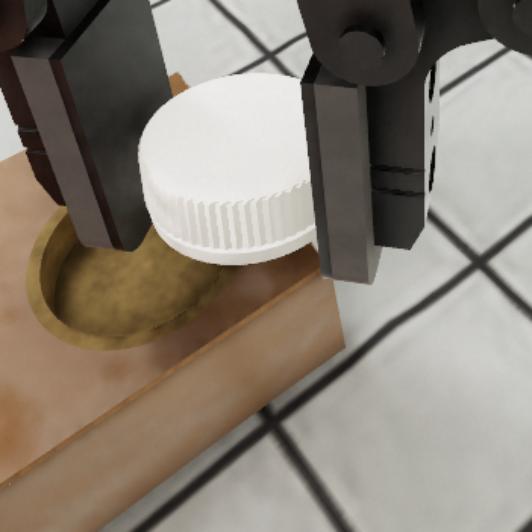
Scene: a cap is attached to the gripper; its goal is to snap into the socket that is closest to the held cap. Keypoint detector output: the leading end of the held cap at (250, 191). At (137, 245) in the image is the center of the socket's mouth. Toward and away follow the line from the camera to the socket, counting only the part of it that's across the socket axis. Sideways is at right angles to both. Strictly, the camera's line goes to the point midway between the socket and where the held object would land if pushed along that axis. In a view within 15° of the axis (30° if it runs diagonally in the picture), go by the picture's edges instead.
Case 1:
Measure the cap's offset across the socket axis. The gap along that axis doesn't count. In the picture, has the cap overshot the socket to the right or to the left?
It has overshot to the right.
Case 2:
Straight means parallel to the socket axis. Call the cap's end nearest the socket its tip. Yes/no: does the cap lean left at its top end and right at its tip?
no
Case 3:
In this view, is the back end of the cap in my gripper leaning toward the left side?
No
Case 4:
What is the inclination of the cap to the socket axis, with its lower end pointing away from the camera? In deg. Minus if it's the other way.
-9
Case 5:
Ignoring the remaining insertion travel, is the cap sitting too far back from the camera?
No.
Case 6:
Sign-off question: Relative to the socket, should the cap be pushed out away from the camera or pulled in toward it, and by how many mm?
Out away from the camera, 10.4 mm
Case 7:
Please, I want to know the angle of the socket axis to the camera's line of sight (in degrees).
38°
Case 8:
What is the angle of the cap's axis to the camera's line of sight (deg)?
49°
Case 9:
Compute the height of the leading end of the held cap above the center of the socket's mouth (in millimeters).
14.8 mm
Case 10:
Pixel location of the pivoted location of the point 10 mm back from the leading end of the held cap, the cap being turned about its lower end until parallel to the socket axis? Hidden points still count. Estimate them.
(238, 148)
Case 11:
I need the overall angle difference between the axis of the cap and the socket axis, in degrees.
12°
